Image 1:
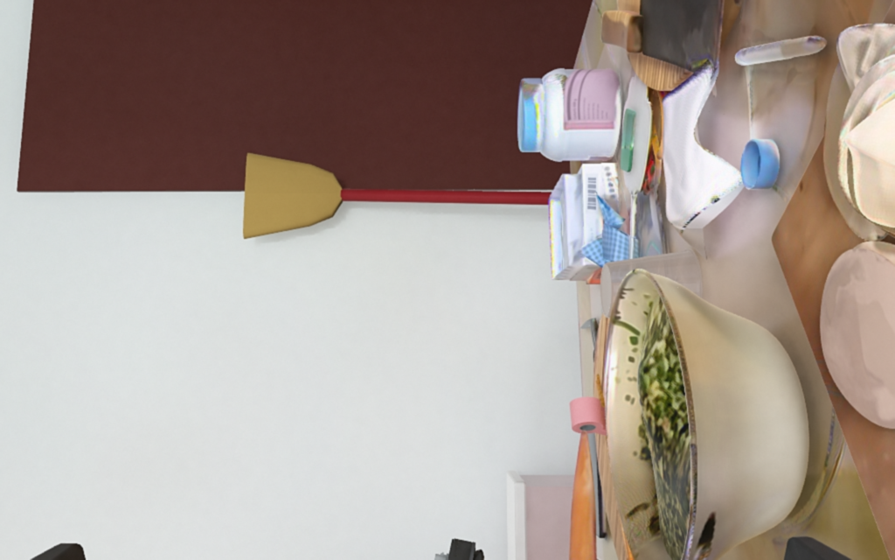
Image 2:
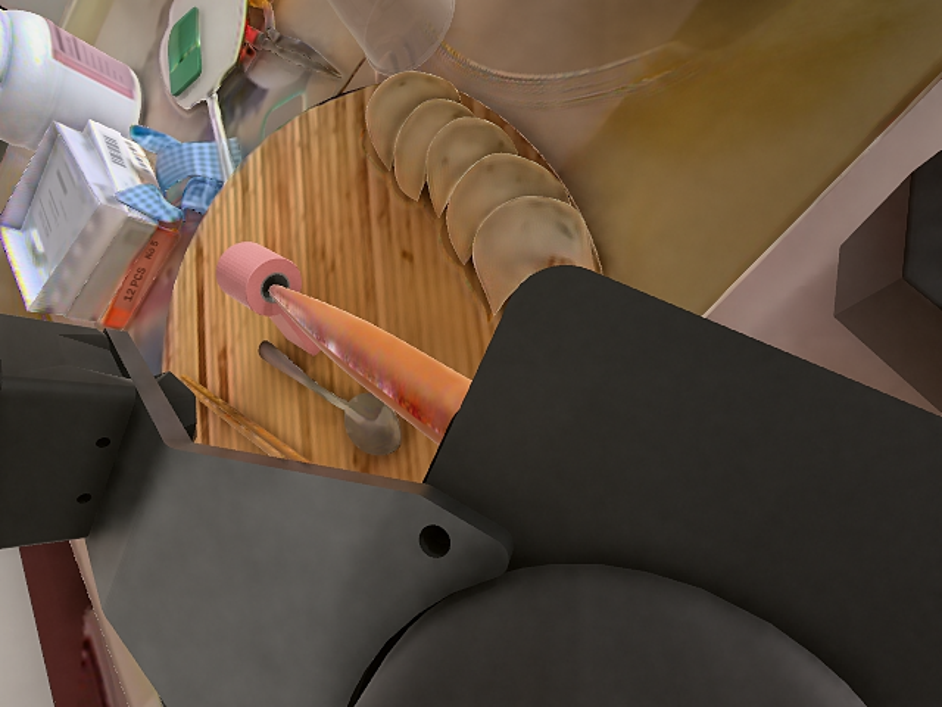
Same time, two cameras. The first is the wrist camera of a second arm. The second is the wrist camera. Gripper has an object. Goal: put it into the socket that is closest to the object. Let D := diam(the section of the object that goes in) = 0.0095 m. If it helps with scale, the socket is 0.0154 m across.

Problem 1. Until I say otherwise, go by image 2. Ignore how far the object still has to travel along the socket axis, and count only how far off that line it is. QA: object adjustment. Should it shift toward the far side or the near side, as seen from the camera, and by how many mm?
Far side, 3.7 mm

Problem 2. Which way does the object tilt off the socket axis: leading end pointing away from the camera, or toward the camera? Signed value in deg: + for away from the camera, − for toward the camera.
6
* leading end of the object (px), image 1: (584, 430)
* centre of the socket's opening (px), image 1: (587, 427)
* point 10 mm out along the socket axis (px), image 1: (588, 436)
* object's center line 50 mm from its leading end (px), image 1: (583, 476)
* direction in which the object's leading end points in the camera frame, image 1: [0.11, -0.84, 0.53]
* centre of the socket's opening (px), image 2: (275, 287)
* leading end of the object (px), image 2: (272, 289)
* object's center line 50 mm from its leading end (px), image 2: (324, 324)
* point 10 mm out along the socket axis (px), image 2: (286, 294)
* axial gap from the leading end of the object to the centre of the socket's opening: 3.1 mm
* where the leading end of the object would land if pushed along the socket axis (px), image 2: (269, 287)
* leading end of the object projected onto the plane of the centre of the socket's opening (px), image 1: (584, 427)

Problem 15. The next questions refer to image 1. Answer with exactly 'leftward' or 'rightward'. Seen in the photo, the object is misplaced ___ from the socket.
leftward

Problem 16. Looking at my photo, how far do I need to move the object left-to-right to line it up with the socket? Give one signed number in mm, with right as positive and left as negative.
+3.9 mm
